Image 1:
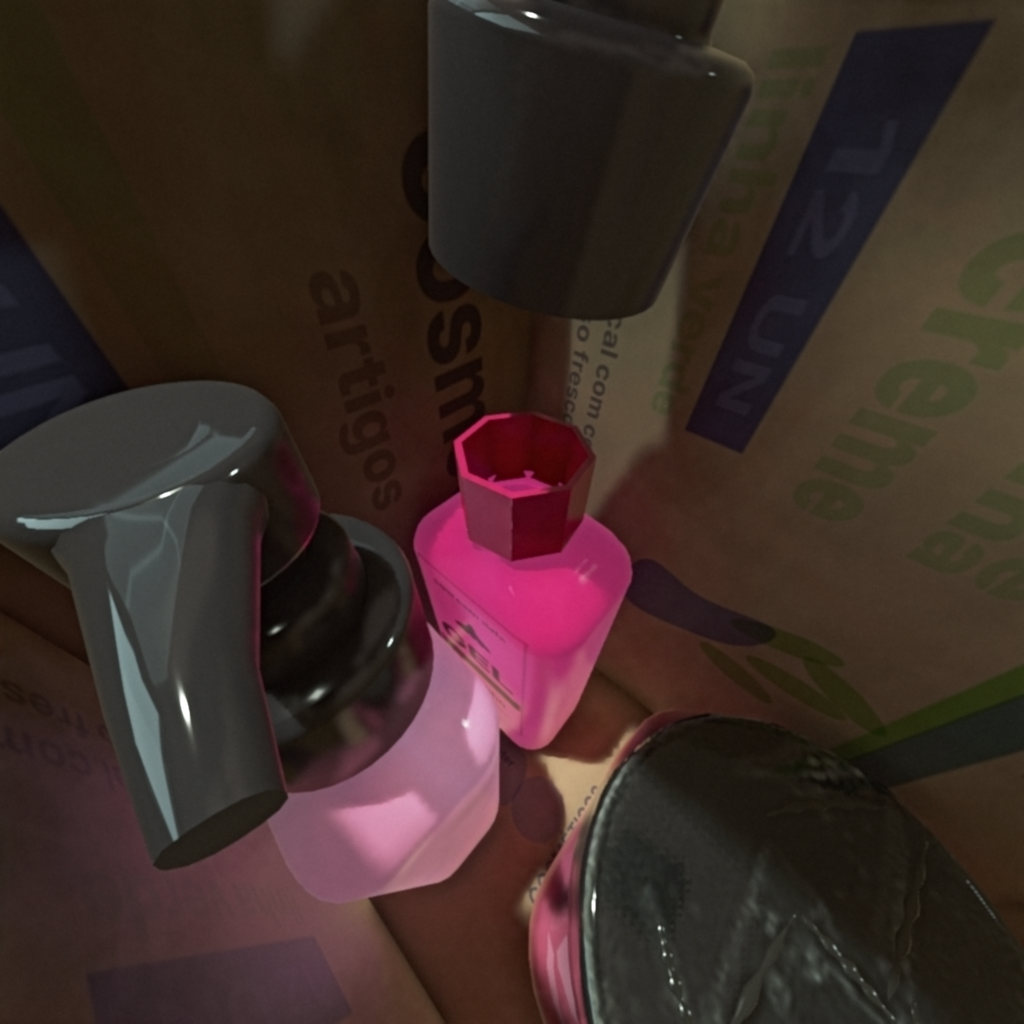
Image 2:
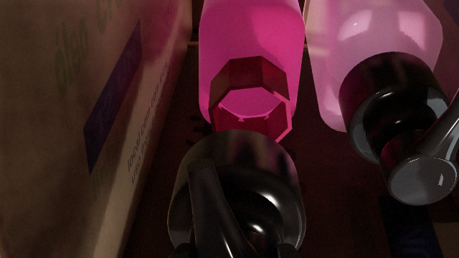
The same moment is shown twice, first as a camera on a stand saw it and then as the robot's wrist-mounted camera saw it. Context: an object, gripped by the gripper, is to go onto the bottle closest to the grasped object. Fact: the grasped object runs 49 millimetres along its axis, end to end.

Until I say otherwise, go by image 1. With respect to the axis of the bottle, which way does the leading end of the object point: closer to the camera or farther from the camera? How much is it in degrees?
7 degrees farther
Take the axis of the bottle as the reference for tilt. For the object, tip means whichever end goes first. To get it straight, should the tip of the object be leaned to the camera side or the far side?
Lean it 7° to the camera side.
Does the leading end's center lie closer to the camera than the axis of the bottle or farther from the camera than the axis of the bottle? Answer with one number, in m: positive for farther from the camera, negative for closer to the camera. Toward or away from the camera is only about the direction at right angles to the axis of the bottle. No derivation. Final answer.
0.003
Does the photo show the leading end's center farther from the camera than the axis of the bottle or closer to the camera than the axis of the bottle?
Farther
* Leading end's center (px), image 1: (547, 257)
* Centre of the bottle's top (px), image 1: (523, 448)
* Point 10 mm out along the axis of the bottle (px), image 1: (525, 405)
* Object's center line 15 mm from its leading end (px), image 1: (578, 119)
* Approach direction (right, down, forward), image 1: [-0.01, 0.69, 0.72]
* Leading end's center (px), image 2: (237, 184)
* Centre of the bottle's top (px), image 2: (250, 119)
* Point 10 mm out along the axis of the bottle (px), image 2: (250, 136)
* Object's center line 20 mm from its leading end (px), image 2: (236, 223)
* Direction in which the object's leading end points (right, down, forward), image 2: [0.02, -0.40, 0.92]
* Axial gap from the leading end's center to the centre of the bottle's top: 0.033 m
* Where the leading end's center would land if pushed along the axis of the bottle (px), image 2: (238, 119)
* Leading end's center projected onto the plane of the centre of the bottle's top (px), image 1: (535, 439)
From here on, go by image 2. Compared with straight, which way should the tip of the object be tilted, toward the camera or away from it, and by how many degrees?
Toward the camera, 12°
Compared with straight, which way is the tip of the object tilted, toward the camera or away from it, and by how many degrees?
Away from the camera, 12°
